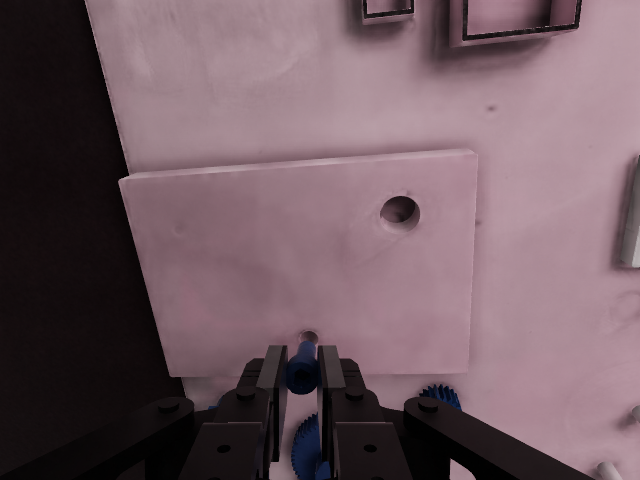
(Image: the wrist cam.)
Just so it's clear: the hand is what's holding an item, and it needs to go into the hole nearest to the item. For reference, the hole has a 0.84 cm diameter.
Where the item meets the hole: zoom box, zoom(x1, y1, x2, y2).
zoom(210, 270, 370, 430)
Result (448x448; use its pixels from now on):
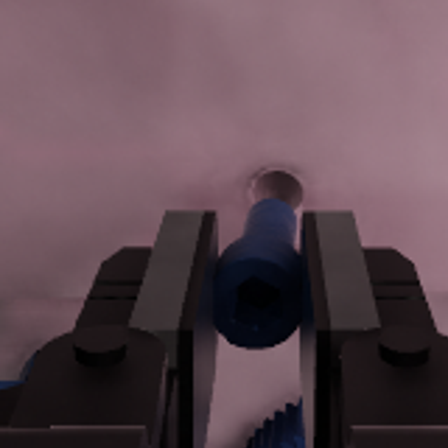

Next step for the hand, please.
Tilt the item's rear end 14° away from the camera, pivoting on its leading end. Shift the item 0.0102 m away from the camera. Then guide it straight in.
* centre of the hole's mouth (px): (277, 193)
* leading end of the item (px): (271, 222)
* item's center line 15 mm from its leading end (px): (263, 265)
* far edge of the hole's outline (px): (273, 213)
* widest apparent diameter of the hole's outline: 49 px
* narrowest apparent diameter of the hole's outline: 41 px
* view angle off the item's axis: 22°

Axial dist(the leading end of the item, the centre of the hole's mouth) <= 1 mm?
no
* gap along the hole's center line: 0.0218 m
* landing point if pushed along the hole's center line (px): (287, 142)
